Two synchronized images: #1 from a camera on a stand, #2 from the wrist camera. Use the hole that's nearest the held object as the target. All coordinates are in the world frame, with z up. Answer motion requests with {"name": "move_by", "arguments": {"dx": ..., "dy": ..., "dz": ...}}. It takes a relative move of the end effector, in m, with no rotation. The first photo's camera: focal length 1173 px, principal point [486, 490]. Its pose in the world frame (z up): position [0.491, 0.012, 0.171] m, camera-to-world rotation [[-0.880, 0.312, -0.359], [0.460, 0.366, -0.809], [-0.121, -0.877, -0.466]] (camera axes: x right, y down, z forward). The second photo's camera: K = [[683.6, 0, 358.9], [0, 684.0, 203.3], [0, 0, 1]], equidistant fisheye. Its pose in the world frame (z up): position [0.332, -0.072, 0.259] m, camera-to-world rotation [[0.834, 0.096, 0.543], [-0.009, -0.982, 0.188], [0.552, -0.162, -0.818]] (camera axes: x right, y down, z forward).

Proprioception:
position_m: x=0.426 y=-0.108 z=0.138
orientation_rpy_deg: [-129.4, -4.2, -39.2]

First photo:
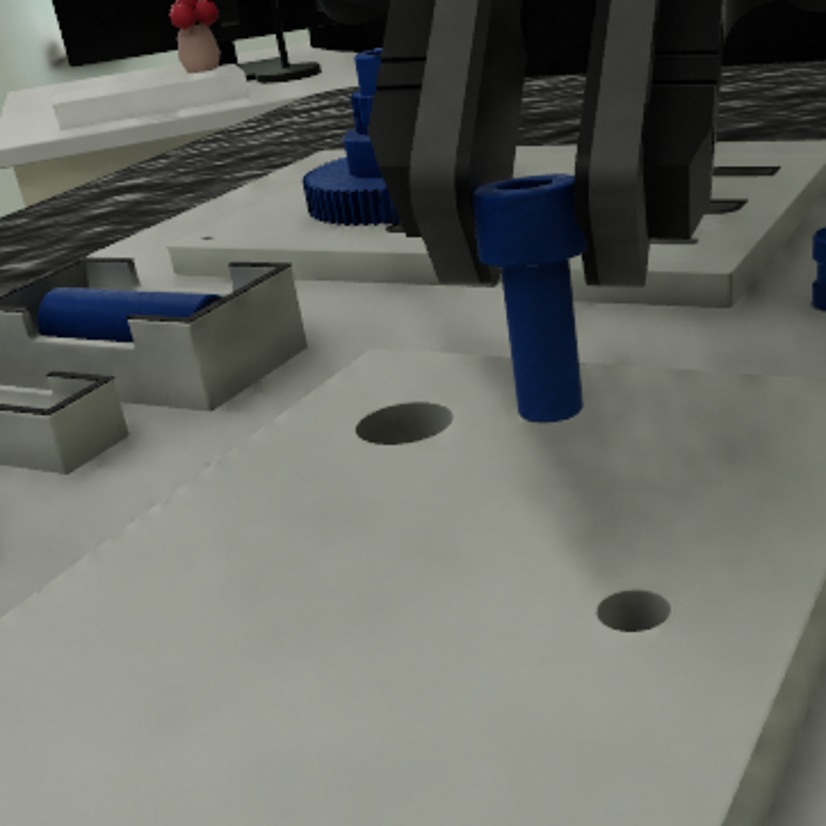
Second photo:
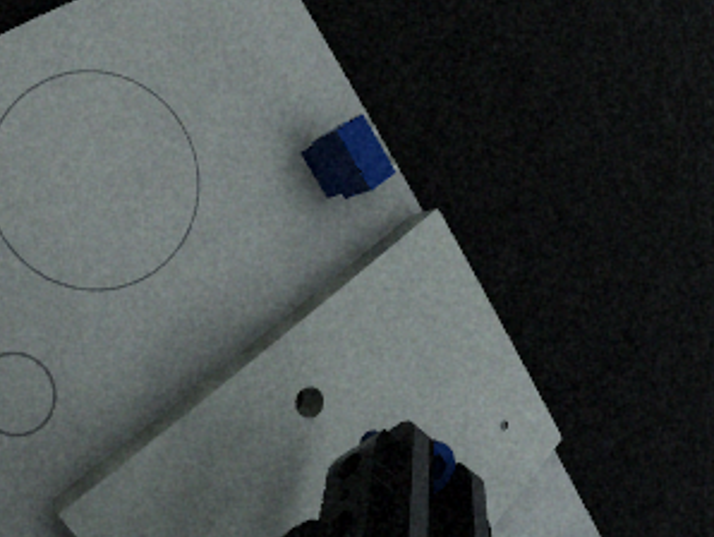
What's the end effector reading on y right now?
-0.108 m
